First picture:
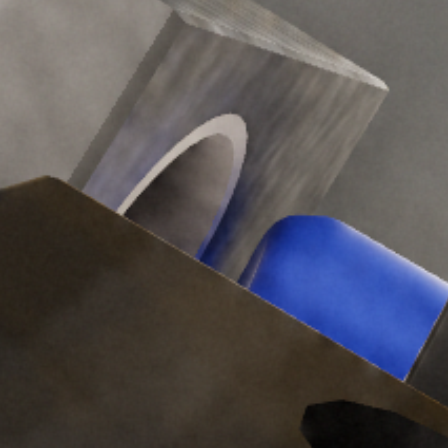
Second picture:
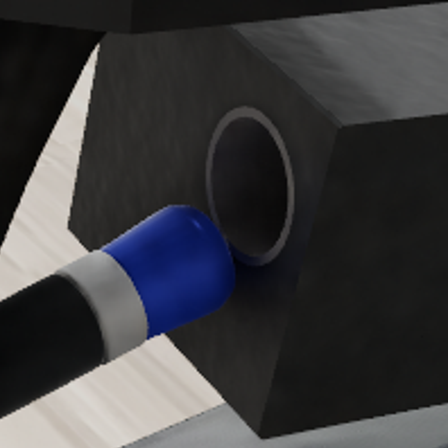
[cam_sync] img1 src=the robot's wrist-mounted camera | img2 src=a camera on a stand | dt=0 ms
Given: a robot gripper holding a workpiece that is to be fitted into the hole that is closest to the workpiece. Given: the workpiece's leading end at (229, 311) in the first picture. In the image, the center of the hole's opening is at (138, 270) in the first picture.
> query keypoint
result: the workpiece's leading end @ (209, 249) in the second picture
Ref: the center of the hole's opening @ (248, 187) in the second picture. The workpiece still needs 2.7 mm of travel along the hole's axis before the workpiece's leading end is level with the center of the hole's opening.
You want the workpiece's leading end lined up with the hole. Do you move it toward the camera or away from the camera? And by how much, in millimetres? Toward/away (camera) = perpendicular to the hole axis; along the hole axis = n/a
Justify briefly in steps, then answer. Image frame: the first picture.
The first picture: leading end at (229, 311), hole at (138, 270)
The second picture: leading end at (209, 249), hole at (248, 187)
Let g be the gap along the axis, d the offset away from the first picture's camera, and s the offset downward in the first picture
s ≈ -0.7 mm
In the first picture it looks 4.5 mm out along the axis: 0.97 g + 0.26 d = 4.5
In the second picture it looks 5.8 mm across the axis (down is positive): 0.73 d - 0.68 s = 5.8
Solving: g = 2.7 mm, d = 7.3 mm
Answer: 7.3 mm toward
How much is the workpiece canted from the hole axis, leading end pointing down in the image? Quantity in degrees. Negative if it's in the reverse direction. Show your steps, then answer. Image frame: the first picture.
Leading end at (229, 311)
10 mm back along its center line: (423, 398)
If it were straight, that would be at (409, 424)
The difference has a component of 29.8 px up in the image
At about 21.55 px/mm, that's 29.8 / 21.55 = 1.4 mm
Its rear end leans asin(1.4 / 10) = 8° that way, so its leading end points down in the image
Answer: +8
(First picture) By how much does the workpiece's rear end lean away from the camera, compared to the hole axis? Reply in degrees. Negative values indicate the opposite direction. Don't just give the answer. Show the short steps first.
If it were straight, the workpiece would be seen about 77° from end-on
It's seen about 94° from end-on
Its rear end leans 94 - 77 = 17° away from the camera, so its leading end points toward the camera
Answer: +17
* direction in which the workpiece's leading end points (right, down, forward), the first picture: [-0.86, -0.43, -0.26]
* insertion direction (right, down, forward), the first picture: [-0.85, -0.52, 0.06]
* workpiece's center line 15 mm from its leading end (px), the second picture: (90, 312)
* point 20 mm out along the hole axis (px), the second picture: (78, 209)
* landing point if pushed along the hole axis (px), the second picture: (231, 246)
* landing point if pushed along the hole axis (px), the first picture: (181, 280)
